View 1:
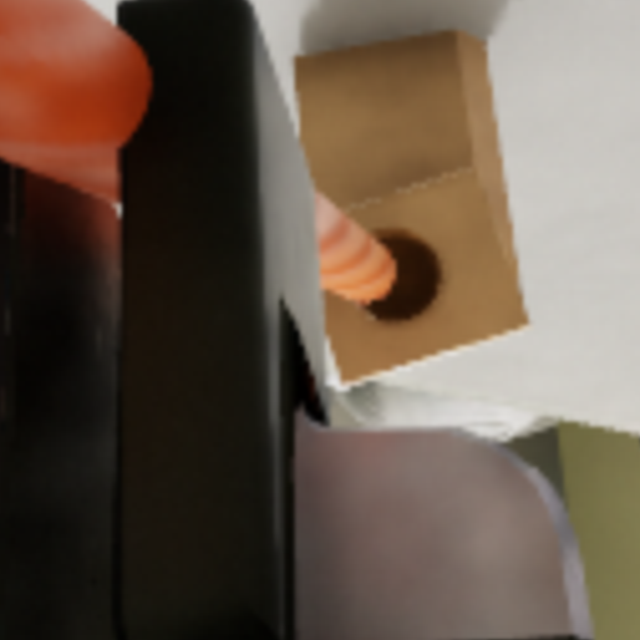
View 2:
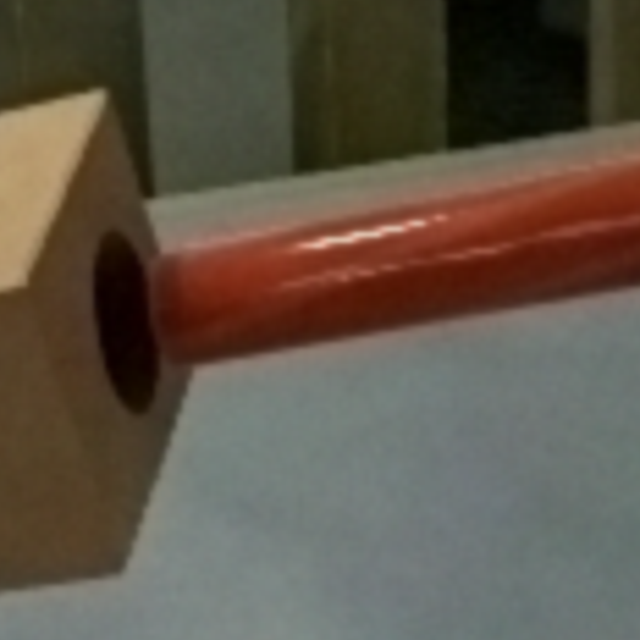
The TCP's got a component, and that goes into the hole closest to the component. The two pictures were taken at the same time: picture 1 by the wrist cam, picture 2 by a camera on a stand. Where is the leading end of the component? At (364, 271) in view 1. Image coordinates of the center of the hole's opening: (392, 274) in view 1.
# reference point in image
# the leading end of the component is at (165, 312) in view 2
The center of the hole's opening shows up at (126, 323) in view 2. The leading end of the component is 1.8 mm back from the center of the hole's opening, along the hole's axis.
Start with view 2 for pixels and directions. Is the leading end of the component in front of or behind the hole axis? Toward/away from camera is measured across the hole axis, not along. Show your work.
Leading end at (165, 312), hole at (126, 323)
Gap along the axis ≈ 1.8 mm
Pushed straight in, it lands at (142, 316)
Its miss has a component of 16.2 px away from the viewer
Scale that way ≈ 4.38 px/mm
Offset = 16.2 / 4.38 = 3.7 mm
Final answer: behind
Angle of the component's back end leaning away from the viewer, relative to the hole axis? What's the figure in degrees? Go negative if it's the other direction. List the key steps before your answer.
If it were straight, the component would be seen about 72° from end-on
It's seen about 74° from end-on
Its back end leans 74 - 72 = 2° away from the viewer, so its leading end points toward the viewer
Final answer: +2
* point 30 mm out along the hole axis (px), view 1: (379, 264)
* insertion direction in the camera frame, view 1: [0.21, 0.09, 0.97]
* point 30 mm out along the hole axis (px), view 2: (556, 240)
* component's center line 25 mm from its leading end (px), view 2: (518, 245)
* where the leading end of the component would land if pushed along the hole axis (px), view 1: (365, 271)
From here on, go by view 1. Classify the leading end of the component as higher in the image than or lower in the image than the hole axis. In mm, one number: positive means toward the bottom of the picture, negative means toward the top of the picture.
-0.5
